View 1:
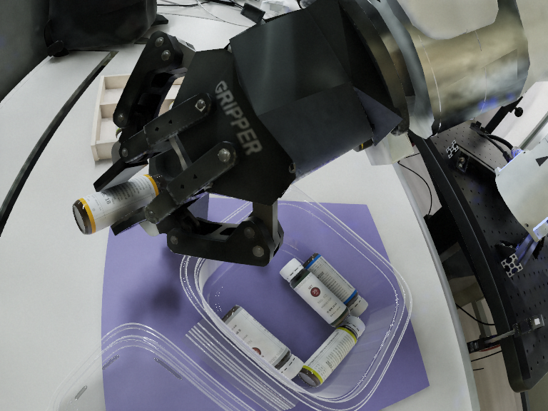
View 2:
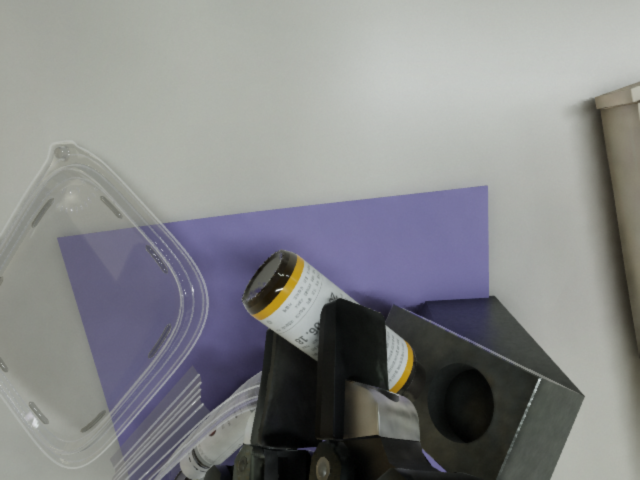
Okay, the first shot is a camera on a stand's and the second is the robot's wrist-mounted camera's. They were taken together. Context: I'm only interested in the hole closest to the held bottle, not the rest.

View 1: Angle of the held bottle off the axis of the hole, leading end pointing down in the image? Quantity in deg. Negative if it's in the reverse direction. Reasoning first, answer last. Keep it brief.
Leading end at [160, 185]
50 mm back along its center line: [104, 208]
If it were straight, that would be at [112, 200]
The difference has a component of 6.1 px down in the image
At about 1.55 px/mm, that's 6.1 / 1.55 = 3.9 mm
Its tail end leans asin(3.9 / 50) = 4° that way, so its leading end points up in the image
So: -4
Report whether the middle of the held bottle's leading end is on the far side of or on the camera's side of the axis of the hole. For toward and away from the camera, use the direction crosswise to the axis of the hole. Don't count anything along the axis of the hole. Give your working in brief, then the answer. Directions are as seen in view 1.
View 1: leading end at [160, 185], hole at [167, 164]
View 2: leading end at [406, 382], hole at [458, 401]
Let g be the gap along the axis, d the offset away from view 1's camera, and s the offset downward in view 1
s ≈ 14.9 mm
In view 1 it looks 8.2 mm out along the axis: 0.64 g + 0.77 d - 0.04 s = 8.2
In view 2 it looks -1.1 mm across the axis (down is positive): -1.0 d + 0.07 s = -1.1
Solving: g = 11.2 mm, d = 2.1 mm
So: far side
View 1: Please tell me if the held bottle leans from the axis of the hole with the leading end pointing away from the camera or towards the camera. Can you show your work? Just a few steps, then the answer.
If it were straight, the held bottle would be seen about 42° from end-on
It's seen about 58° from end-on
Its tail end leans 58 - 42 = 16° away from the camera, so its leading end points towards the camera
So: towards
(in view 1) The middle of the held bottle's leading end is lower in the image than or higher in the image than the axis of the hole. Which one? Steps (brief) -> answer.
Leading end at [160, 185], hole at [167, 164]
Gap along the axis ≈ 11.2 mm
Pushed straight in, it lands at [169, 182]
Its miss has a component of 18.8 px down in the image
Scale that way ≈ 1.26 px/mm
Offset = 18.8 / 1.26 = 14.9 mm
So: lower
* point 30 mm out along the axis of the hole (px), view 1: [141, 169]
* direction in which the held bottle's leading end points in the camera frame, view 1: [0.53, -0.34, 0.78]
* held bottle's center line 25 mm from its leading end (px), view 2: [360, 348]
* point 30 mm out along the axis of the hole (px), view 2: [402, 384]
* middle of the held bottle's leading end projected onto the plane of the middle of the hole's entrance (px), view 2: [425, 388]
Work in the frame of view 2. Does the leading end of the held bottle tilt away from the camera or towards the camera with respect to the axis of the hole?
towards
